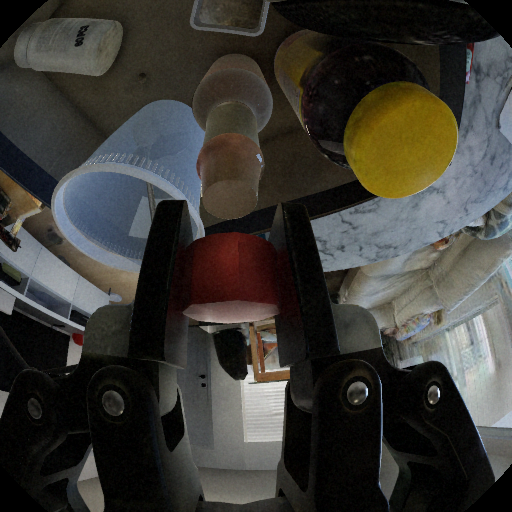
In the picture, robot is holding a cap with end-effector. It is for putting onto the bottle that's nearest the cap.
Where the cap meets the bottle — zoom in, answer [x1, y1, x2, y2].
[140, 100, 360, 320]
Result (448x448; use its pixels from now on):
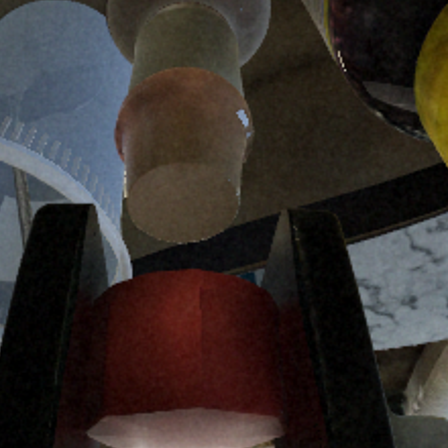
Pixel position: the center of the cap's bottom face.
(184, 322)
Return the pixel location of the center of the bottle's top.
(182, 206)
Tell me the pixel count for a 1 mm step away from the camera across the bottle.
4.5
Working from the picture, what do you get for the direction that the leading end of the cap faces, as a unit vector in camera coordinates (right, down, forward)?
[-0.06, -0.89, 0.45]
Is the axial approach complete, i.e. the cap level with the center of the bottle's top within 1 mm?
No
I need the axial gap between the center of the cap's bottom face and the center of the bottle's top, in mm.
23 mm
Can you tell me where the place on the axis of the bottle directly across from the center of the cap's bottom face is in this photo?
(181, 329)
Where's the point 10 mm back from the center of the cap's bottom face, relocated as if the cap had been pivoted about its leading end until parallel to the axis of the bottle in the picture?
(184, 395)
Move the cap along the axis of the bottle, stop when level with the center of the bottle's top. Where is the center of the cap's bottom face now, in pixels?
(184, 198)
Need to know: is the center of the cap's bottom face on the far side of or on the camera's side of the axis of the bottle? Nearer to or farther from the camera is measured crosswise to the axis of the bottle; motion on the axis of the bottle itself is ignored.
Camera's side
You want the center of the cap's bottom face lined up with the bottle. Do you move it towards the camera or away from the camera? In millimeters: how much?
Away, 2 mm
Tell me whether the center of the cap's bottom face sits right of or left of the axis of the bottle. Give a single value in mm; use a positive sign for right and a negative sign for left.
0
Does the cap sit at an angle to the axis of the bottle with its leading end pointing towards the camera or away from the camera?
Towards
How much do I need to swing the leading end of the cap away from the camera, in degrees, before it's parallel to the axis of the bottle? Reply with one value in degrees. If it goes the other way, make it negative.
5
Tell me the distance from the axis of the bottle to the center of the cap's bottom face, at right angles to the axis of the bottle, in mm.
2 mm
